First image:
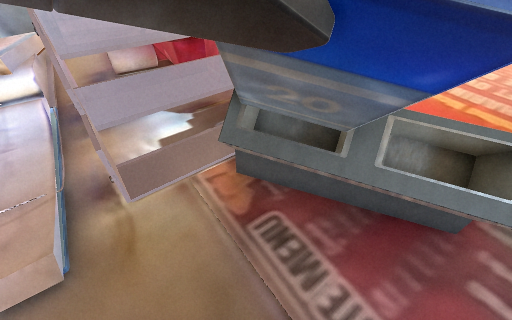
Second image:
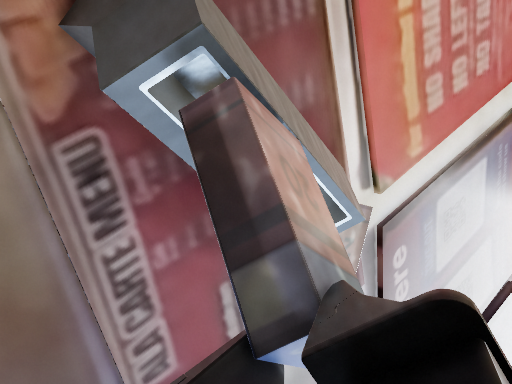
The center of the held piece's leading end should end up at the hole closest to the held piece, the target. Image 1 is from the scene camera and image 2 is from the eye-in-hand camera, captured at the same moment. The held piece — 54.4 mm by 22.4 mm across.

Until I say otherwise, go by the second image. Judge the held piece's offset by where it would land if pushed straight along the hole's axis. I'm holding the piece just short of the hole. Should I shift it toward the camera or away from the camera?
I should shift it away from the camera.

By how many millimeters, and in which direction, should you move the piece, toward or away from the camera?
2.7 mm away from the camera

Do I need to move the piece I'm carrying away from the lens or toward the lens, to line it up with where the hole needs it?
I need to move it away from the lens.

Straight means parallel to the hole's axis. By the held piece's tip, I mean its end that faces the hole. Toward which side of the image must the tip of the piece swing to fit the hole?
Right

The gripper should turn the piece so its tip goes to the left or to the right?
So the tip goes to the right.

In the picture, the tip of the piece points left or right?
left

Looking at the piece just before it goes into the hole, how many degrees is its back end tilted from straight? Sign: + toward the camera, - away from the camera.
-9°

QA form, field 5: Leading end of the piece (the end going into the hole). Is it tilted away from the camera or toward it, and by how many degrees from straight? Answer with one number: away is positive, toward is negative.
-9°

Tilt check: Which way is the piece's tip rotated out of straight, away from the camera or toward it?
The tip is rotated 9° toward the camera.

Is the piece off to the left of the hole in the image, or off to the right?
It's off to the right.
